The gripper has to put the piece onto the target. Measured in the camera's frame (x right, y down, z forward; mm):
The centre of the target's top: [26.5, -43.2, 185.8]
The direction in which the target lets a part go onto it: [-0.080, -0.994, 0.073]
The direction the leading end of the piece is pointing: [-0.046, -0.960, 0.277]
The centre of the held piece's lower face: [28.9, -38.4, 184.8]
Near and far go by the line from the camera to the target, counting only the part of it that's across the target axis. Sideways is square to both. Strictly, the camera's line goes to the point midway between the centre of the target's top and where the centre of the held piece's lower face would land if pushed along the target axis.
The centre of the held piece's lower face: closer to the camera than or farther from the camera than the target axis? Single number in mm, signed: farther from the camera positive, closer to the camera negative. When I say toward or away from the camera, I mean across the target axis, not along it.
-0.3

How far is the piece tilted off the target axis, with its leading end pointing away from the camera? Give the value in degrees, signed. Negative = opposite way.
12.0

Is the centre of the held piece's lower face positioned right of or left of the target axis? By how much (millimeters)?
right, 2.1 mm
